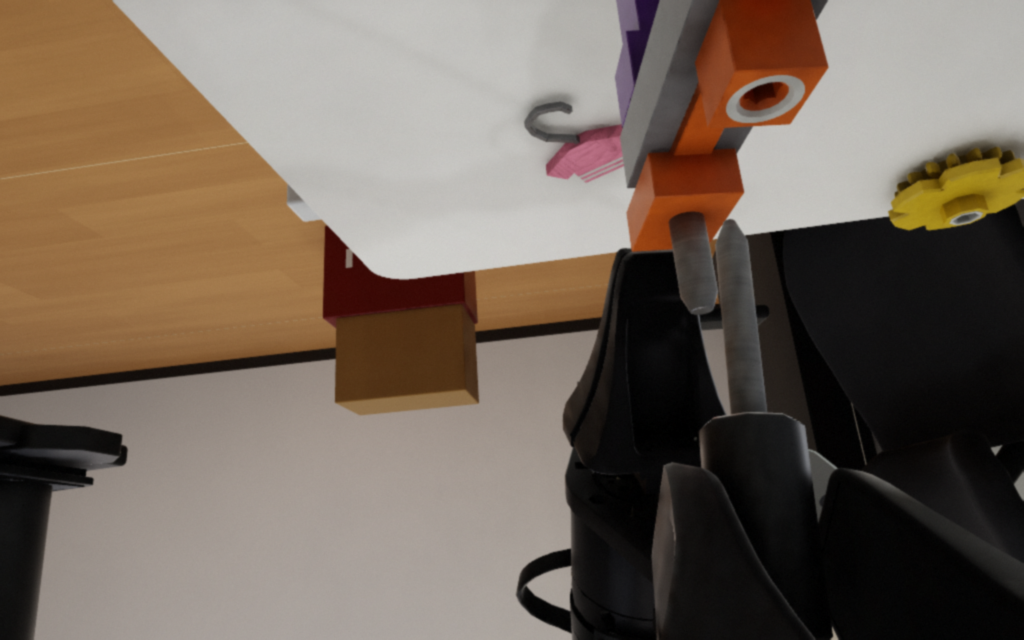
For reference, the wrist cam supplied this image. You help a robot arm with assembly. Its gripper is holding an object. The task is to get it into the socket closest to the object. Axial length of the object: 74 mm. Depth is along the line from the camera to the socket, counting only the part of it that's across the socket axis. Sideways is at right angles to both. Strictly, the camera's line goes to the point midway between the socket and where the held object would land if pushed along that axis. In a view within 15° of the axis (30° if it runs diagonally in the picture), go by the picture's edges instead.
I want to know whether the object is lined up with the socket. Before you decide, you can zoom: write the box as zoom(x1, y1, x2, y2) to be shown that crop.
zoom(510, 60, 920, 470)
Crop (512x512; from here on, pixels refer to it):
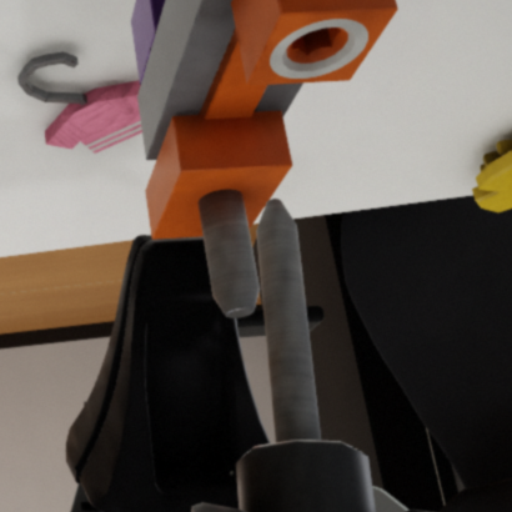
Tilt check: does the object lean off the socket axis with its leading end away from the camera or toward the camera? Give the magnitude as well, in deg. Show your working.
If it were straight, the object would be seen about 65° from end-on
It's seen about 60° from end-on
Its rear end leans 65 - 60 = 5° toward the camera, so its leading end points away from the camera
So: away, 5°
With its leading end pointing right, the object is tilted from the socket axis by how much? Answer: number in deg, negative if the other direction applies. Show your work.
Leading end at (273, 200)
30 mm back along its center line: (292, 383)
If it were straight, that would be at (309, 386)
The difference has a component of 15.5 px left
At about 7.34 px/mm, that's 15.5 / 7.34 = 2.1 mm
Its rear end leans asin(2.1 / 30) = 4° that way, so its leading end points right
So: 4
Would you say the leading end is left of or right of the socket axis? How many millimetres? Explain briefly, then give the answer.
Leading end at (273, 200), socket at (318, 50)
Gap along the axis ≈ 23.6 mm
Pushed straight in, it lands at (248, 73)
Its miss has a component of 72.8 px left
Scale that way ≈ 6.63 px/mm
Offset = 72.8 / 6.63 = 11.0 mm
So: left, 11.0 mm
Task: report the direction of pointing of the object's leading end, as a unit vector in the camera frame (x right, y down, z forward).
[0.03, -0.93, 0.38]
